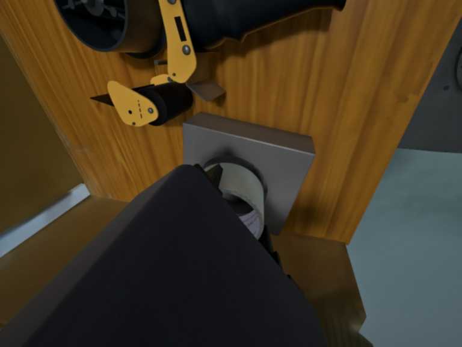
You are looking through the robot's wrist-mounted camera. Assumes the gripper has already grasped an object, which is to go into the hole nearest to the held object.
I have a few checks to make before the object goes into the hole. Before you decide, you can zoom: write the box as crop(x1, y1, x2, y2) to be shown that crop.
crop(160, 80, 310, 230)
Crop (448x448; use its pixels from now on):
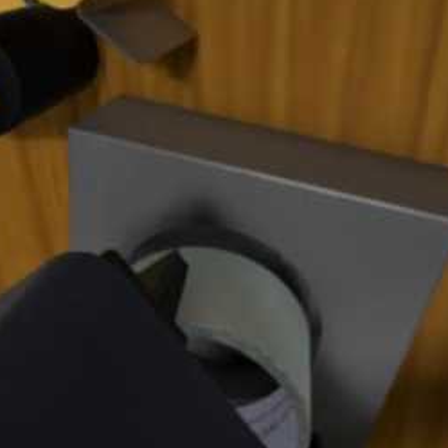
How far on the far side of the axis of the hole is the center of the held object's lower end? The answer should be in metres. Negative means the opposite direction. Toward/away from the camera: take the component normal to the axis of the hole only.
0.0008
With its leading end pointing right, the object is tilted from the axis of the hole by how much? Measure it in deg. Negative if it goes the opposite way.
-6
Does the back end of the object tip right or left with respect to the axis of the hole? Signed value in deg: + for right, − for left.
6
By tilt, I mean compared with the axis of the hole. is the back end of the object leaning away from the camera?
no
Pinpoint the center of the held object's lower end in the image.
[204, 339]
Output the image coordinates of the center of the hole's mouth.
[213, 320]
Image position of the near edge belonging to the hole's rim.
[251, 237]
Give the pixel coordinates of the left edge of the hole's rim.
[117, 277]
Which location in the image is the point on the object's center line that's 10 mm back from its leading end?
[199, 354]
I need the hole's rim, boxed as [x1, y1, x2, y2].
[115, 225, 321, 399]
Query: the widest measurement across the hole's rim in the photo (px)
214 px
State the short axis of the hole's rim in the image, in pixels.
164 px
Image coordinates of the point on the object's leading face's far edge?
[173, 408]
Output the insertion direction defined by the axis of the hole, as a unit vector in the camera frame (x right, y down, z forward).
[0.27, -0.53, 0.81]
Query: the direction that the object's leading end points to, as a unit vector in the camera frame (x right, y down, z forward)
[0.15, -0.50, 0.85]
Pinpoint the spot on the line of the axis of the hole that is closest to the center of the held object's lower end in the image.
[206, 338]
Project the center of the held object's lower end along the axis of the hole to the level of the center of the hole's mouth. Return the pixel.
[211, 321]
